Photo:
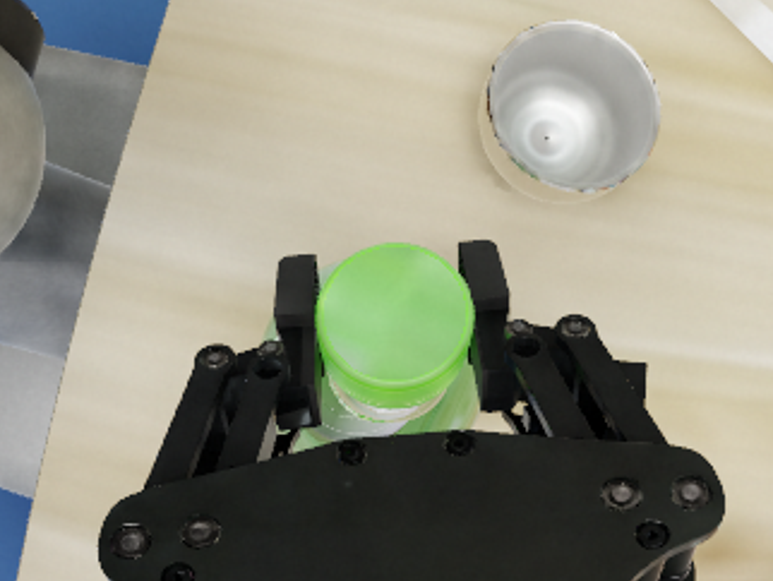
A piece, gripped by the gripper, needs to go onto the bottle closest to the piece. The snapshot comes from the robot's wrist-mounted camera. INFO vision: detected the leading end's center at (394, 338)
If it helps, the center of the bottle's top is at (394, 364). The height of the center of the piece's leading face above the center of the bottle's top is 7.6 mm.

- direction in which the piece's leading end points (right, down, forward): [0.05, 0.56, 0.83]
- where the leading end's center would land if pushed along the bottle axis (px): (391, 340)
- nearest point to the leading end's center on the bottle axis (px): (397, 362)
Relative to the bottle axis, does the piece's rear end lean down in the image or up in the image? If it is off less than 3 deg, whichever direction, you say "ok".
up
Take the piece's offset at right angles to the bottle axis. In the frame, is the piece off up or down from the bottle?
up
